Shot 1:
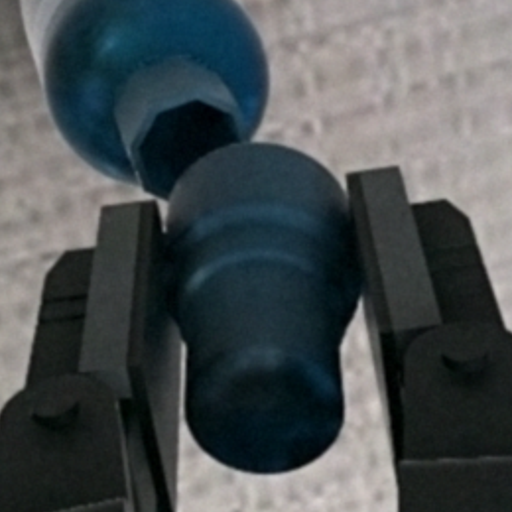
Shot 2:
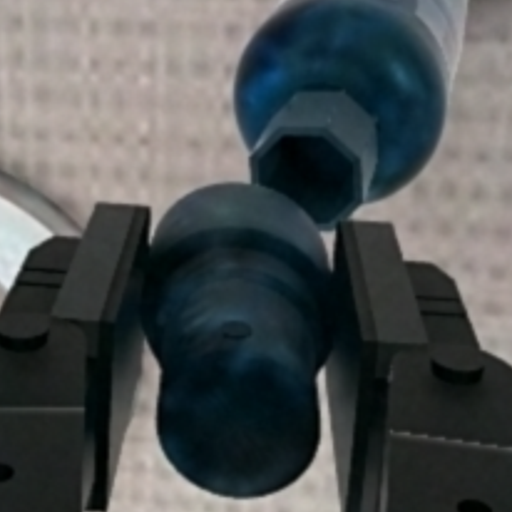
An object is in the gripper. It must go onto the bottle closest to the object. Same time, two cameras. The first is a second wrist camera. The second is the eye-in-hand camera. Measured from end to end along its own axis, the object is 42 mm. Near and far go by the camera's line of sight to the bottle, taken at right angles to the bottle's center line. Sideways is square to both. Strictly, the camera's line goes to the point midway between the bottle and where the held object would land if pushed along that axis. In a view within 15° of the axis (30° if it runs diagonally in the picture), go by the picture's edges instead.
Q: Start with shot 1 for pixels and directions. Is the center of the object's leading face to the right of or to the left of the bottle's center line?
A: Right
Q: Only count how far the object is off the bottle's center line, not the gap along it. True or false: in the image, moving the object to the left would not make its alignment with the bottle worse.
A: True
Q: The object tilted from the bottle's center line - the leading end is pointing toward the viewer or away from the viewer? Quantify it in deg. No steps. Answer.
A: 3° toward
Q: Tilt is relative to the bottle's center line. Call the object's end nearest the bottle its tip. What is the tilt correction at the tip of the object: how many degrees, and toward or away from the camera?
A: 3° away from the camera
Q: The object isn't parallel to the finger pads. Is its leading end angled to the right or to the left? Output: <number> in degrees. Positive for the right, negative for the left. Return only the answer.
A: 0
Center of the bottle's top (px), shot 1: x=191, y=149
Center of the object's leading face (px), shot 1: x=259, y=219
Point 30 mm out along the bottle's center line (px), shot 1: x=231, y=228
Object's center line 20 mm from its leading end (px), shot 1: x=266, y=304
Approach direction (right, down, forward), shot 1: [-0.21, -0.34, 0.92]
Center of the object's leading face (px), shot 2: x=238, y=263
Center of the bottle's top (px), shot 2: x=305, y=181
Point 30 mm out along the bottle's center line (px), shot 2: x=266, y=272
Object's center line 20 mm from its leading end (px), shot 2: x=234, y=330
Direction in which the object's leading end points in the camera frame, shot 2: [0.06, -0.28, 0.96]
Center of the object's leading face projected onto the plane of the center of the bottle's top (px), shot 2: x=280, y=176
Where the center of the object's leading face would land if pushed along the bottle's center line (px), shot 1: x=218, y=144
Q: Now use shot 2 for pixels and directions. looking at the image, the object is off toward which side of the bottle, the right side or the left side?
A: the left side
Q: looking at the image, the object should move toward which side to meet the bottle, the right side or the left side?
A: the right side
